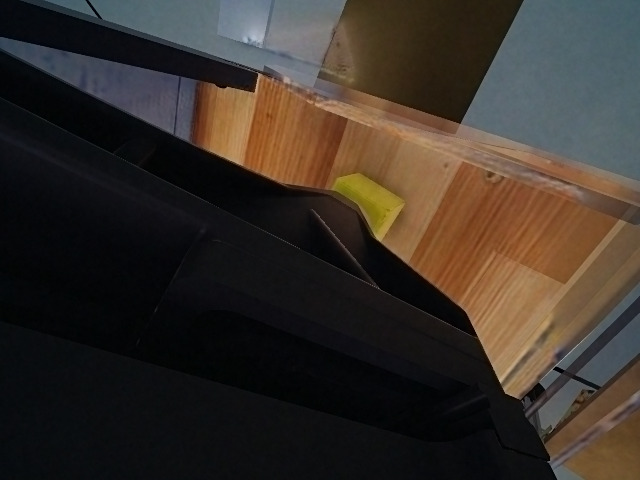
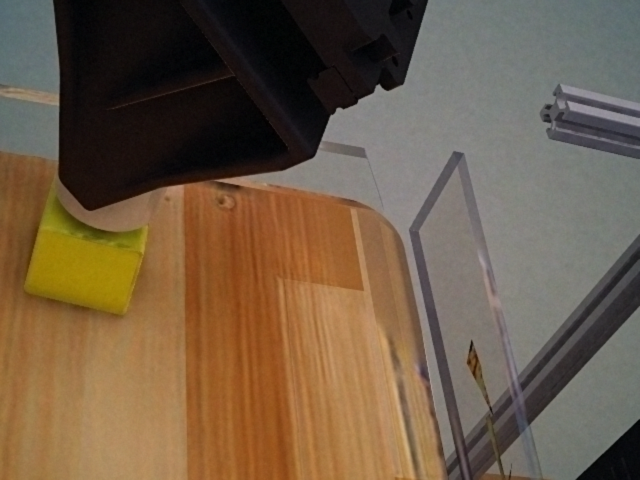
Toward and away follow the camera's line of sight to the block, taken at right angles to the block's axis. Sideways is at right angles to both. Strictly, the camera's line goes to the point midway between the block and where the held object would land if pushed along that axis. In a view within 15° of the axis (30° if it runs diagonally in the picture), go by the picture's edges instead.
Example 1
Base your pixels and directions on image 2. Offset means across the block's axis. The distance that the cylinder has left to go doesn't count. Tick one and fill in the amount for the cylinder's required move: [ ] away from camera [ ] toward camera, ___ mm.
Away from camera, 2 mm

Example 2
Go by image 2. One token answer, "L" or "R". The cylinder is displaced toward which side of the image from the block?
R

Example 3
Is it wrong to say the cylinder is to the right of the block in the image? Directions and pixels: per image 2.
No
